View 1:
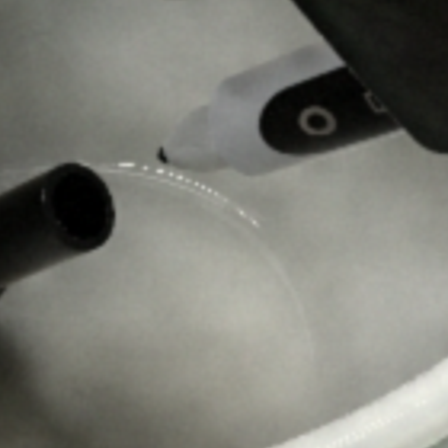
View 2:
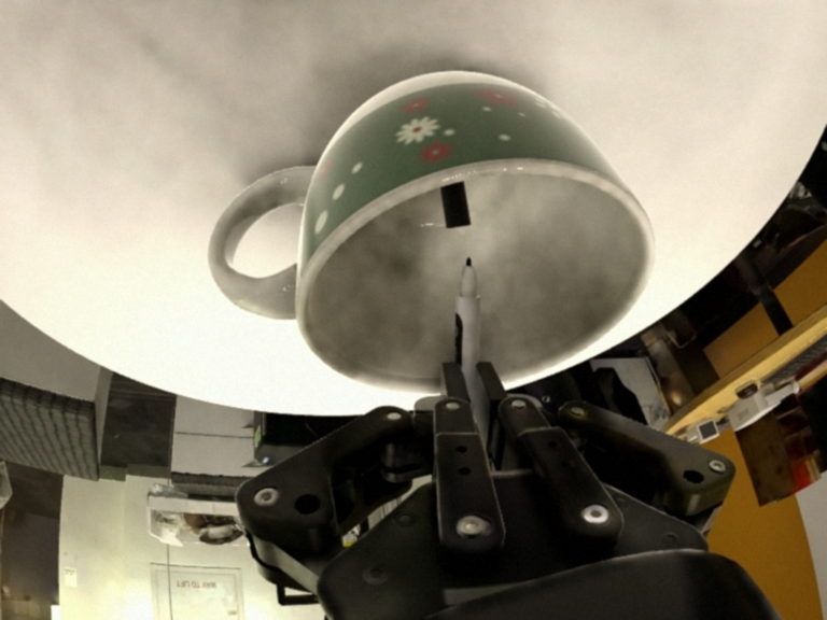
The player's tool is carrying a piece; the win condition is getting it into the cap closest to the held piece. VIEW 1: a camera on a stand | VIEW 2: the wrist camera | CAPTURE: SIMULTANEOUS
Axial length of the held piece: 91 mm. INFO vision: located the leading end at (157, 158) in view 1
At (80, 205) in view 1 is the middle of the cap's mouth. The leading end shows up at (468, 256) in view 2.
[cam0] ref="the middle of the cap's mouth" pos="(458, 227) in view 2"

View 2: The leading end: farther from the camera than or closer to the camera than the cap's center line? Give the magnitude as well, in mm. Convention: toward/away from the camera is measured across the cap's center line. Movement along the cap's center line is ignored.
farther, 0.3 mm

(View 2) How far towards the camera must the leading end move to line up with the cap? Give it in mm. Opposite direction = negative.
0.3

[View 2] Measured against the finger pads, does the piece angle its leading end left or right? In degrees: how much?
0°

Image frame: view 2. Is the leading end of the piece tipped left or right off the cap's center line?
right

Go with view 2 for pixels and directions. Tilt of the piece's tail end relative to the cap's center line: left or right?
left

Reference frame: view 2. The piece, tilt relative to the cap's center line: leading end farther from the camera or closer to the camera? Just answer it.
farther
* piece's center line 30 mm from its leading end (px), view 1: (348, 89)
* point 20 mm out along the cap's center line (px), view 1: (202, 150)
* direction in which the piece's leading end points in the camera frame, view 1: [-0.58, 0.27, 0.76]
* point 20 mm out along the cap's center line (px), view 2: (466, 276)
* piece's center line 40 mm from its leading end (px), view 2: (466, 355)
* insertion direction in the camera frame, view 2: [-0.16, -0.97, -0.17]
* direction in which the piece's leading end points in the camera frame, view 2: [0.01, -0.99, -0.12]
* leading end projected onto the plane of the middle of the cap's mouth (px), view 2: (464, 226)
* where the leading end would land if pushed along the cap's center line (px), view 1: (87, 190)

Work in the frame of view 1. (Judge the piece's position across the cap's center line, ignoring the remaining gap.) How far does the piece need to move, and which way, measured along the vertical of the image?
1.2 mm toward the bottom

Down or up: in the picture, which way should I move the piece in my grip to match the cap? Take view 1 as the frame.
down
